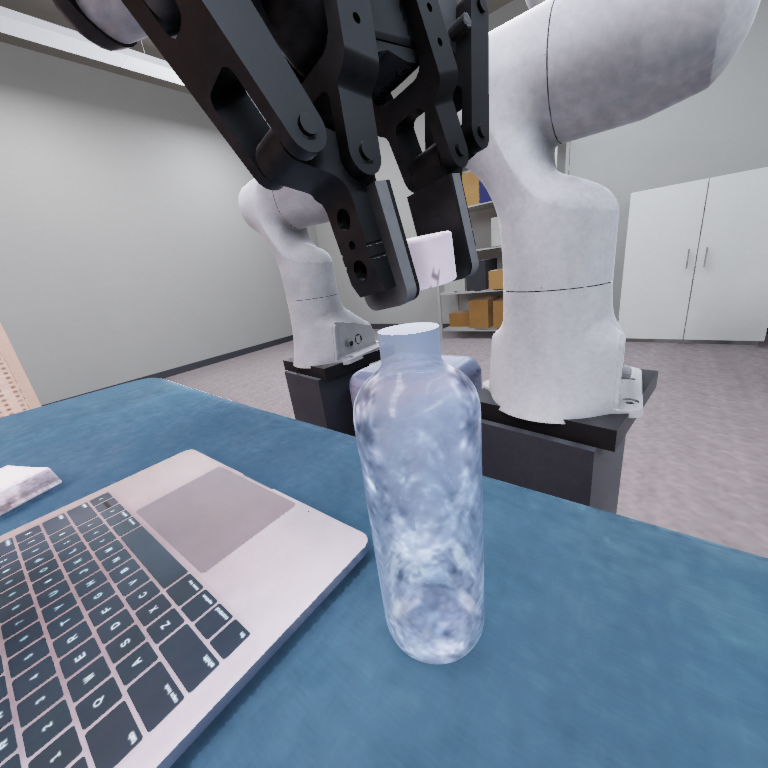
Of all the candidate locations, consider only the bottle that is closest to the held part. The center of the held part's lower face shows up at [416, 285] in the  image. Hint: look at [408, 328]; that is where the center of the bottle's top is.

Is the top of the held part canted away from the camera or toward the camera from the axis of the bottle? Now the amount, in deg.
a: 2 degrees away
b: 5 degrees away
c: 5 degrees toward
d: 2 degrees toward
c

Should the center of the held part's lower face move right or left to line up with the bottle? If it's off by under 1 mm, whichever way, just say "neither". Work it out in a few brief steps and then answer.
Leading end at [416, 285], bottle at [408, 328]
Gap along the axis ≈ 17.0 mm
Pushed straight on, it lands at [419, 327]
Its miss has a component of 11.6 px right
Scale that way ≈ 2.4 px/mm
Offset = 11.6 / 2.4 = 4.8 mm
Answer: left

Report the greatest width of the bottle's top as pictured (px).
62 px

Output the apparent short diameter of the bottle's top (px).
11 px

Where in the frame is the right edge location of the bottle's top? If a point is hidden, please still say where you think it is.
[439, 324]

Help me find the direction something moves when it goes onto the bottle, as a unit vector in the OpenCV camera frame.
[0.12, 0.94, 0.32]

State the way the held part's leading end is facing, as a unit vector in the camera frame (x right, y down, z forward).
[0.20, 0.90, 0.39]
